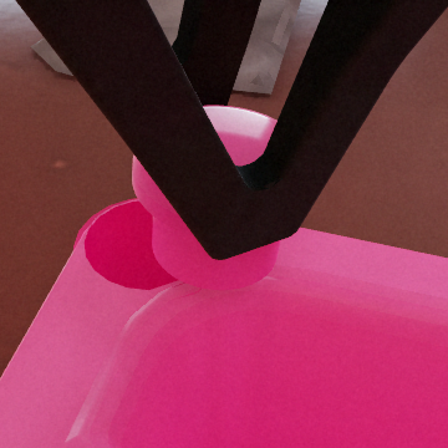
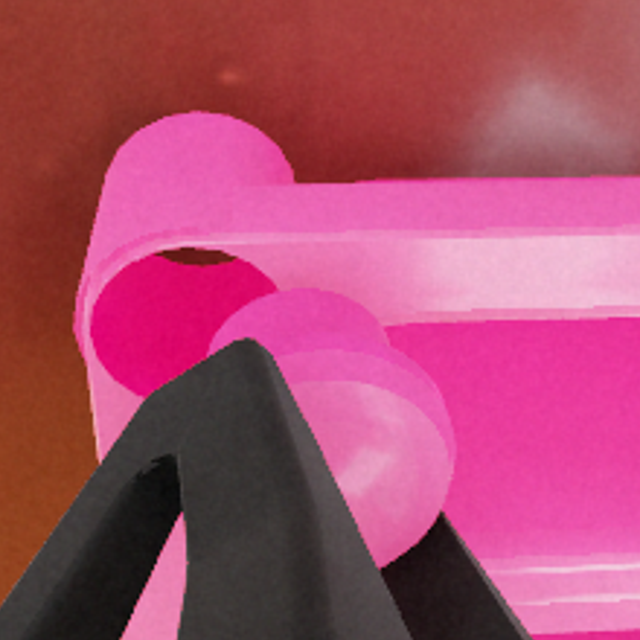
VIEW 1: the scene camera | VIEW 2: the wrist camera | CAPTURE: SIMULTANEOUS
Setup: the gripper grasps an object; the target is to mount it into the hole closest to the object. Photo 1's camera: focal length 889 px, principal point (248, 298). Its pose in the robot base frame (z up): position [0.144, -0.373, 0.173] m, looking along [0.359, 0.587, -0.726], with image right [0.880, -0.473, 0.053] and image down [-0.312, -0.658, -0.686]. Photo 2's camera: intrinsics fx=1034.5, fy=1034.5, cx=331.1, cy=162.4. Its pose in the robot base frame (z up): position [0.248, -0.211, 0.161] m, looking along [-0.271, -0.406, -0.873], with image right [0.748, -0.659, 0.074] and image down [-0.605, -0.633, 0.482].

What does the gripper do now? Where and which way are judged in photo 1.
Tilt the object's rear end 3.8° to the left and 2.0° toward the viewer, pivoting on its leading end. Move the object 11.5 mm to the left and 5.9 mm away from the viewer. Then push it straight in.
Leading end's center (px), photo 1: (215, 246)
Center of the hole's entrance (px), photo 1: (150, 242)
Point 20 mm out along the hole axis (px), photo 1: (147, 154)
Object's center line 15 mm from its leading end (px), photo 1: (223, 177)
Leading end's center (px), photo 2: (299, 367)
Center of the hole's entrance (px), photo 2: (191, 330)
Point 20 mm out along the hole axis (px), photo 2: (182, 451)
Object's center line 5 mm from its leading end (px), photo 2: (303, 394)
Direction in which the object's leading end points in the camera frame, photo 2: [-0.13, -0.43, 0.89]
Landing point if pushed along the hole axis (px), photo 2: (297, 342)
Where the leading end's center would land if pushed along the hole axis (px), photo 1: (214, 265)
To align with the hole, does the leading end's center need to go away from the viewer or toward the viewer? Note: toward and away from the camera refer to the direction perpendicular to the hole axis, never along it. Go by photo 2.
Toward
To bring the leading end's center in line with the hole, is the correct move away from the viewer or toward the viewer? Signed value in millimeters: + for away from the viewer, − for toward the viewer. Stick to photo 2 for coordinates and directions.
-2.0
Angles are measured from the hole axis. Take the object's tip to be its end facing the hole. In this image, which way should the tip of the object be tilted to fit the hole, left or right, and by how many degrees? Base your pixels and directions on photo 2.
Right, 2.9 degrees
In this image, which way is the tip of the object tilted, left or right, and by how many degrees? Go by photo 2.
Left, 2.9 degrees
